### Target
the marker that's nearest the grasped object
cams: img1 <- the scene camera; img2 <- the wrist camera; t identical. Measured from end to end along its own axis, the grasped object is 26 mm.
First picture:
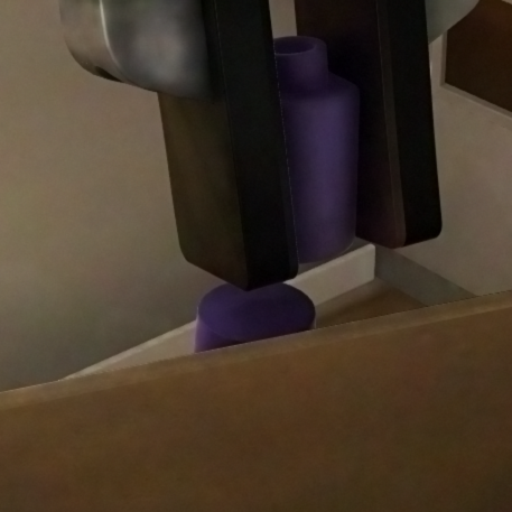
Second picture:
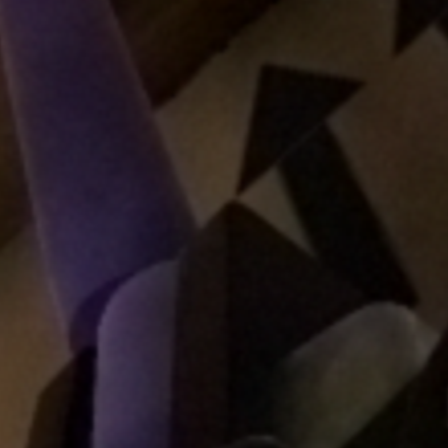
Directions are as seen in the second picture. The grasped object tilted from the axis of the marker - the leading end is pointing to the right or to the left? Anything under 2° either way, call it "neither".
Right
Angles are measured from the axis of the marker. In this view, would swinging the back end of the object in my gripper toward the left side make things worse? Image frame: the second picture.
Yes
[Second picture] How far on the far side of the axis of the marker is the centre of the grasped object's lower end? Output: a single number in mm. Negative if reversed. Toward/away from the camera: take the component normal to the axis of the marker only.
-5.9
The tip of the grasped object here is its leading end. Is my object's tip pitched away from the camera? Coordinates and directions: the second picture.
Yes.
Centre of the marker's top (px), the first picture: [256, 309]
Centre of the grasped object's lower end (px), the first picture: [295, 241]
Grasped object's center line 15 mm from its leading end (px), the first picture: [291, 132]
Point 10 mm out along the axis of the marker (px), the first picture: [259, 243]
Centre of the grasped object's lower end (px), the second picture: [187, 328]
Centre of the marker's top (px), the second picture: [146, 331]
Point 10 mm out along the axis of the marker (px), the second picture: [165, 403]
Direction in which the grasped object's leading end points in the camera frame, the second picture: [-0.04, -0.60, 0.80]
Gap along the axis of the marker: 7.4 mm
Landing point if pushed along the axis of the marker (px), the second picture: [171, 277]
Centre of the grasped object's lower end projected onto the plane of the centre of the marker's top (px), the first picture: [292, 289]
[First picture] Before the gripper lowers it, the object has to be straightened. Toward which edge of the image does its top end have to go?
Right
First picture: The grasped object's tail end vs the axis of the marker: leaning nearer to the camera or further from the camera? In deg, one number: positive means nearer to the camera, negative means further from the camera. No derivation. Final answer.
-6.9
